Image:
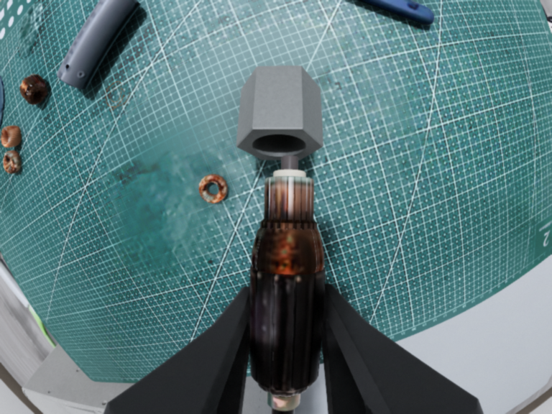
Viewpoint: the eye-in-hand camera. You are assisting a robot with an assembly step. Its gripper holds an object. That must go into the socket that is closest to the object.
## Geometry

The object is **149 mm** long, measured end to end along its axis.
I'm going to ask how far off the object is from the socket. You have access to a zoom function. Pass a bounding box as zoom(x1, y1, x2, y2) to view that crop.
zoom(120, 20, 410, 310)
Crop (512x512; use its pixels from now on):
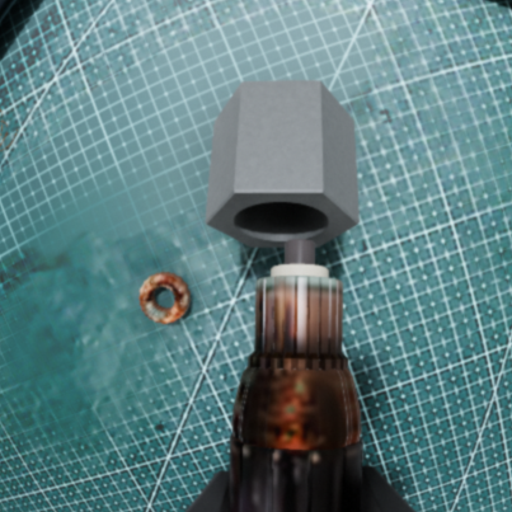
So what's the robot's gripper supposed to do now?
Swing the object's tail end 9° toward the camera, pivoting on its leading end. Shift the object 4 mm left and 4 mm toward the camera. Then guide it straight in.
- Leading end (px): [300, 241]
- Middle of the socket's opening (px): [281, 223]
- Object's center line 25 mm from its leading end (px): [298, 354]
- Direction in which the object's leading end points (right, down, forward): [0.02, -1.00, 0.03]
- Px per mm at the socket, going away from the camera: 1.9
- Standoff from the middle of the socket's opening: 2 mm
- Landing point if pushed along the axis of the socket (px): [300, 231]
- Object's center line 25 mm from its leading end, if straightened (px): [298, 353]
